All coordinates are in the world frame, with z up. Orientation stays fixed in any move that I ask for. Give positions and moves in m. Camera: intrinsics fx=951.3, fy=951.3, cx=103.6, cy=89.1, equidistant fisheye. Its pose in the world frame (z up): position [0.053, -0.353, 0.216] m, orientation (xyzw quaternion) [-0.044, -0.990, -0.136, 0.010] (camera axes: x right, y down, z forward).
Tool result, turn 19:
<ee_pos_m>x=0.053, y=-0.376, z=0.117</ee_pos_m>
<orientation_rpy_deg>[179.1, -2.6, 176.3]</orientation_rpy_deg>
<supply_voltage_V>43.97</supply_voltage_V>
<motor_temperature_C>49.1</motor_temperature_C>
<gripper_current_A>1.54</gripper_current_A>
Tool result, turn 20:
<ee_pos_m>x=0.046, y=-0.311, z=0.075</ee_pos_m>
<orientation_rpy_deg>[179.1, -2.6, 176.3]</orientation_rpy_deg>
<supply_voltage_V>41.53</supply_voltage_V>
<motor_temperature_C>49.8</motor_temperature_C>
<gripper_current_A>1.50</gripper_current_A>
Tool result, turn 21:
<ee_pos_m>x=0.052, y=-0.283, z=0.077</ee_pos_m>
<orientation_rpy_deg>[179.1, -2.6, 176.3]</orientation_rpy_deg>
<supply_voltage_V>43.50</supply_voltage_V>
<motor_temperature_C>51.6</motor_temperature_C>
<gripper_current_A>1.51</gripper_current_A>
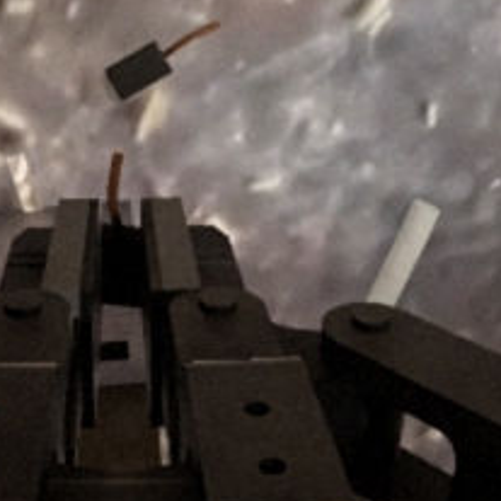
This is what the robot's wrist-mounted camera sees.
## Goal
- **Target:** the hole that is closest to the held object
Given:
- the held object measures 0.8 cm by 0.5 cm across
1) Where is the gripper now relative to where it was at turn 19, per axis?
x=-0.001, y=0.093, z=-0.040

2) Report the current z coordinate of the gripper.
0.077

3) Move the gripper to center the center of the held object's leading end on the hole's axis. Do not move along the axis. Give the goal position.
x=0.056, y=-0.283, z=0.077
